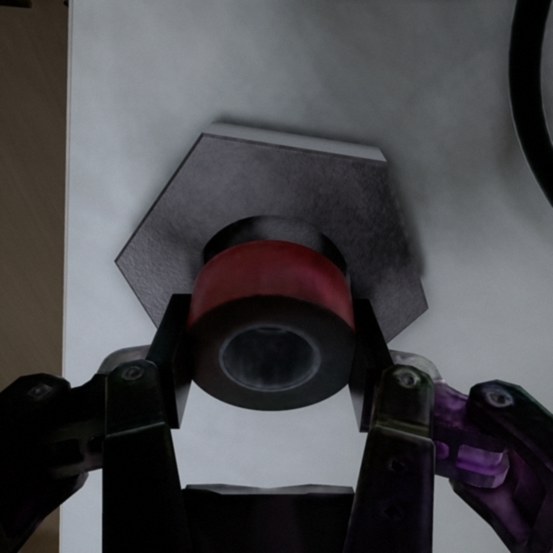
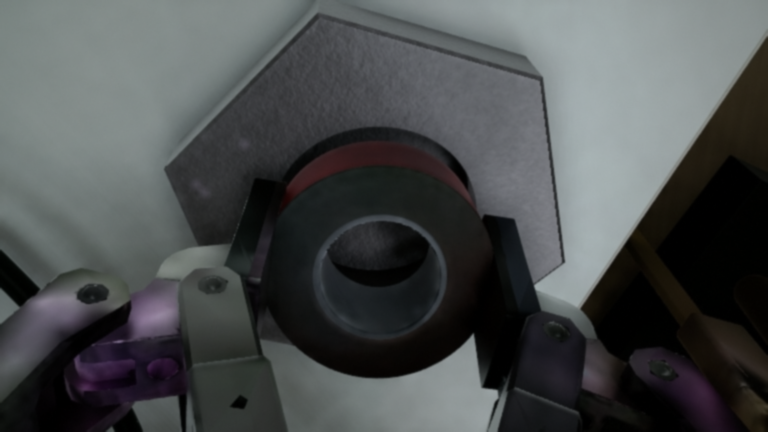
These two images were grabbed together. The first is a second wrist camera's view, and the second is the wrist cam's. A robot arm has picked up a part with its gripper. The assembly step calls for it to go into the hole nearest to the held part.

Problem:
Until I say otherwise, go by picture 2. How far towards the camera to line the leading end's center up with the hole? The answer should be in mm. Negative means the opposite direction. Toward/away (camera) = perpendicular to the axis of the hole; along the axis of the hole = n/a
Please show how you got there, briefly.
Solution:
Picture 2: leading end at (376, 239), hole at (376, 219)
Picture 1: leading end at (272, 301), hole at (272, 285)
Let g be the gap along the axis, d the offset away from picture 2's camera, and s the offset to the right in picture 2
s ≈ -0.4 mm
In picture 2 it looks 5.0 mm out along the axis: 0.5 g + 0.86 d = 5.0
In picture 1 it looks 5.3 mm out along the axis: 0.51 g - 0.82 d + 0.27 s = 5.3
Solving: g = 10.3 mm, d = -0.2 mm
=> -0.2
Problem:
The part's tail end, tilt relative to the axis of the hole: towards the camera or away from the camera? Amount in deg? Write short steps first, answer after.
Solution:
Leading end at (376, 239)
20 mm back along its center line: (378, 271)
If it were straight, that would be at (380, 285)
The difference has a component of 13.4 px towards the camera
At about 3.6 px/mm, that's 13.4 / 3.6 = 3.7 mm
Its tail end leans asin(3.7 / 20) = 11° that way, so its leading end points away from the camera
=> Towards, 11°
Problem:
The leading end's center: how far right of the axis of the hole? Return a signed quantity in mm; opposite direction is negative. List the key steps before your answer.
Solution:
Leading end at (376, 239), hole at (376, 219)
Gap along the axis ≈ 10.3 mm
Pushed straight in, it lands at (374, 219)
Its miss has a component of 1.5 px left
Scale that way ≈ 3.73 px/mm
Offset = 1.5 / 3.73 = 0.4 mm
=> -0.4
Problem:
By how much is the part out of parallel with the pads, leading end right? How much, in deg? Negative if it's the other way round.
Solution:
0
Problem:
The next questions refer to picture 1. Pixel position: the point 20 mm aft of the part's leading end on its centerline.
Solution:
(270, 347)
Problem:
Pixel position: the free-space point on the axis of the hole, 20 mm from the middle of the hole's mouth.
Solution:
(268, 318)
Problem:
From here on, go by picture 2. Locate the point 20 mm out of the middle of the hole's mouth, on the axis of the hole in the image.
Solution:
(379, 261)
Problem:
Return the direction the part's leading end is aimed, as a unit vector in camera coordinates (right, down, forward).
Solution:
[-0.04, -0.33, 0.94]
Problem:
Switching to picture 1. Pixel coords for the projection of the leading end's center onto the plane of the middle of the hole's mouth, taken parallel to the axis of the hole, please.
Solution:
(273, 286)
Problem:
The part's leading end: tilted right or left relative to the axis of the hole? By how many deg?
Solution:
Left, 4°
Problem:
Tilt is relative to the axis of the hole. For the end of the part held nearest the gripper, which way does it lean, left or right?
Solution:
right
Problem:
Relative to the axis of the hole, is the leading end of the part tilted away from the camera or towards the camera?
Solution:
Towards
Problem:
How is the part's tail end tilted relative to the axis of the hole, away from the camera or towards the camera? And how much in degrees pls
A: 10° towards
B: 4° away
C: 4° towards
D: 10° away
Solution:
D
